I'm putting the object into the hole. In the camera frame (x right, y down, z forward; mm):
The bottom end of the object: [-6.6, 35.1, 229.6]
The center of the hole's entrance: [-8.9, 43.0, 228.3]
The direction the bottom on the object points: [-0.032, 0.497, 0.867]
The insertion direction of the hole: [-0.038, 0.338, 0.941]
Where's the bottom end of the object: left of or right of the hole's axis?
right
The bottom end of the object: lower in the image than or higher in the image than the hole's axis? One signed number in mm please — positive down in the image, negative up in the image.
-7.9
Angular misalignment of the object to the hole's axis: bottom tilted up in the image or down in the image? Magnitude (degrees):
down, 10°
